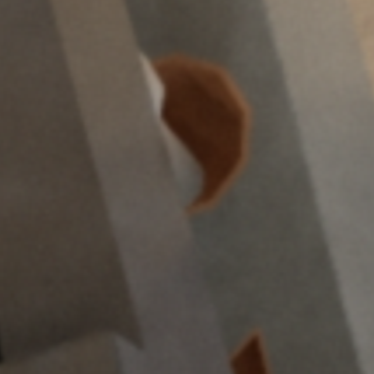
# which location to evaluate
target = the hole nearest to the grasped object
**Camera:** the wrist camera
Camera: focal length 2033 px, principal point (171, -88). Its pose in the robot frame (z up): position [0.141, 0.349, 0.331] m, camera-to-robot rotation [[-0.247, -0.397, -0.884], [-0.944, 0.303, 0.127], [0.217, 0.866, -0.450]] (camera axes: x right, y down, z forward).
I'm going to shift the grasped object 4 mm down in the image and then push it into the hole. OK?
No. That move goes the wrong way. Tilt the grasped object's rear end 7° down in the image, pivoting on its leading end. Shift the grasped object 4 mm up in the image. Then slide it straight in.
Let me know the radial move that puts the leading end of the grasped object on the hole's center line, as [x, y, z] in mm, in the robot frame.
[0.0, -0.1, -4.2]
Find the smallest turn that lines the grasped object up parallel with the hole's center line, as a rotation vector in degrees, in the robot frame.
[1, -7, 1]
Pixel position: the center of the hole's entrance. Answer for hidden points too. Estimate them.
(170, 136)
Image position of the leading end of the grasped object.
(176, 182)
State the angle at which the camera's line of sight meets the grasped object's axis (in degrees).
30
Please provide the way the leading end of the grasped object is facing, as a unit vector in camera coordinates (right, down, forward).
[0.34, 0.48, 0.81]
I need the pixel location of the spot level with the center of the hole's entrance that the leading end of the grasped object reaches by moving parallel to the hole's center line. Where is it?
(180, 185)
